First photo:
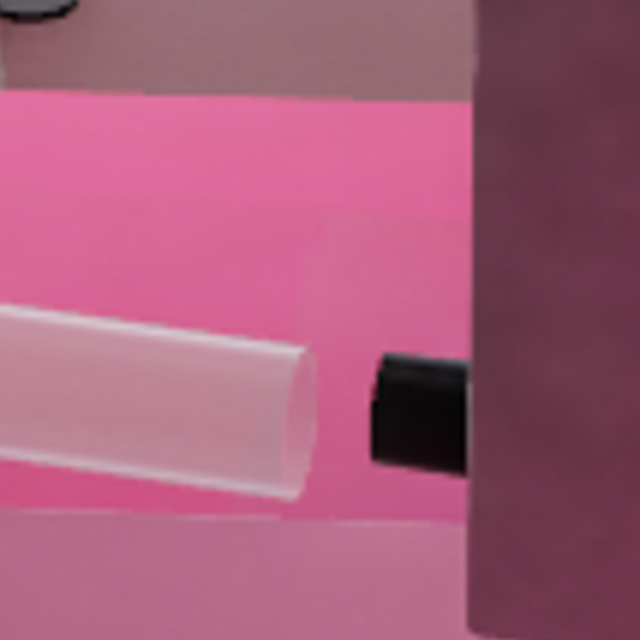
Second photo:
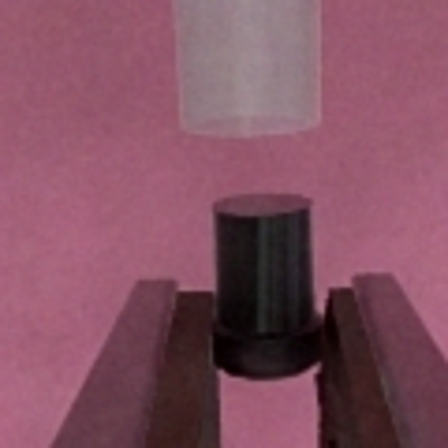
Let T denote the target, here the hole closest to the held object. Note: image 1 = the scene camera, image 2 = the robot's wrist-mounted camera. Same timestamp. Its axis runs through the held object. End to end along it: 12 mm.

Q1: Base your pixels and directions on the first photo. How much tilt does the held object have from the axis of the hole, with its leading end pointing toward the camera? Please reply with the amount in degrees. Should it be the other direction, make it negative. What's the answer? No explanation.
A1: 0
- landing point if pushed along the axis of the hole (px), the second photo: (259, 127)
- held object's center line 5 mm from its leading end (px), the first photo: (460, 418)
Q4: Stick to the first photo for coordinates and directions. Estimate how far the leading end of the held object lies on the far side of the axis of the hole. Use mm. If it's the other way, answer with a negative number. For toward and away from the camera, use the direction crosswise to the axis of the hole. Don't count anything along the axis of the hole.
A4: 0
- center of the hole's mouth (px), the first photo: (300, 424)
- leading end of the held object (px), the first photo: (381, 408)
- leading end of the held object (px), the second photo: (261, 203)
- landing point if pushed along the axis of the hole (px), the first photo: (302, 397)
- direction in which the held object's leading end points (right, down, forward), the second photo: [-0.05, -0.89, -0.45]
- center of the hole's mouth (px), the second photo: (250, 124)
